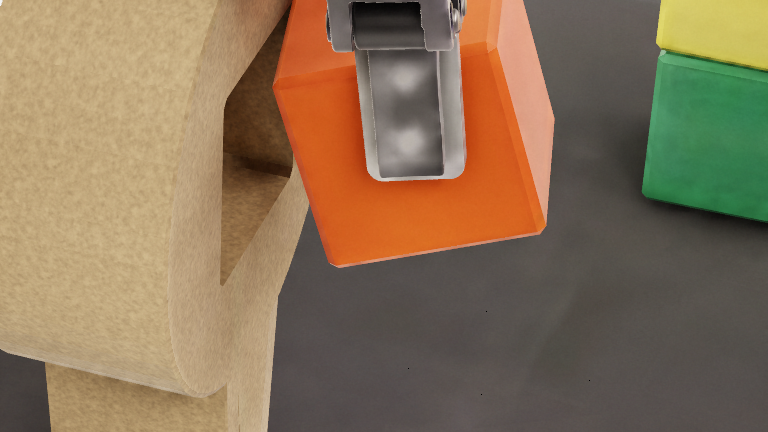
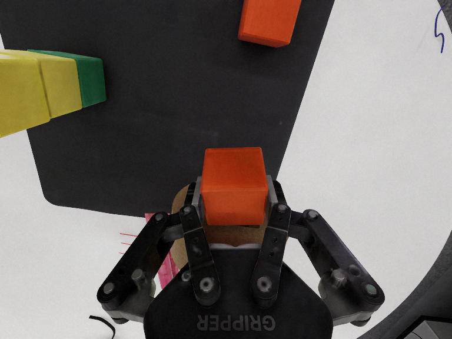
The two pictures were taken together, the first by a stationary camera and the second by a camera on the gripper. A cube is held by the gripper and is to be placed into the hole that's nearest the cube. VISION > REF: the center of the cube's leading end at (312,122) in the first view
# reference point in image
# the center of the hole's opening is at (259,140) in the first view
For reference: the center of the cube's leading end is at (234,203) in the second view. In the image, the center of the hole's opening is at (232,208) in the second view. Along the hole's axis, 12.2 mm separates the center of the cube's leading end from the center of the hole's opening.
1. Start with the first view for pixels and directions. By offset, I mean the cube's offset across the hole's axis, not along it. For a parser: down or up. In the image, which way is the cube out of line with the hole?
up
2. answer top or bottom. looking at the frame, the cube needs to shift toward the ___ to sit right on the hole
bottom
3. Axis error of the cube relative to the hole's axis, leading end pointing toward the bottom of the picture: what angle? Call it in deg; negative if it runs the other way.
+22
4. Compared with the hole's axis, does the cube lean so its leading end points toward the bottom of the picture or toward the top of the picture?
Down
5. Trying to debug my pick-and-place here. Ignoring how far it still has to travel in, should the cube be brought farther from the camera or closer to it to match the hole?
Farther
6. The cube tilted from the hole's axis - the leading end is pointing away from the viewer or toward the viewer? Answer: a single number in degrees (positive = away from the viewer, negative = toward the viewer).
0
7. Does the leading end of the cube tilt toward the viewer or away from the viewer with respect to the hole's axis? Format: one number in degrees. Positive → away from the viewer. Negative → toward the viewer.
0
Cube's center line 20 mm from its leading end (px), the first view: (397,107)
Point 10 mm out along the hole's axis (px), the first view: (301,149)
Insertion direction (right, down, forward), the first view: [-0.95, -0.21, 0.22]
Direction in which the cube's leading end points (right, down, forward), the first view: [-0.96, 0.17, 0.21]
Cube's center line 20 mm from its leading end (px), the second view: (234,189)
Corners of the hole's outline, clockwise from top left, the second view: (209,191), (253,197), (260,228), (206,221)
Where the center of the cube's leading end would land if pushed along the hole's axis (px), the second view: (232,212)
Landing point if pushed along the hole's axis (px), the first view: (261,111)
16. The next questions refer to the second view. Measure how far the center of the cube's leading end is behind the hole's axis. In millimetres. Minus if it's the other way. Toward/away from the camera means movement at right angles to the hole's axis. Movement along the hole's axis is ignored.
-7
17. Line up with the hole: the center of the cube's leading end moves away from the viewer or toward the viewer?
Away
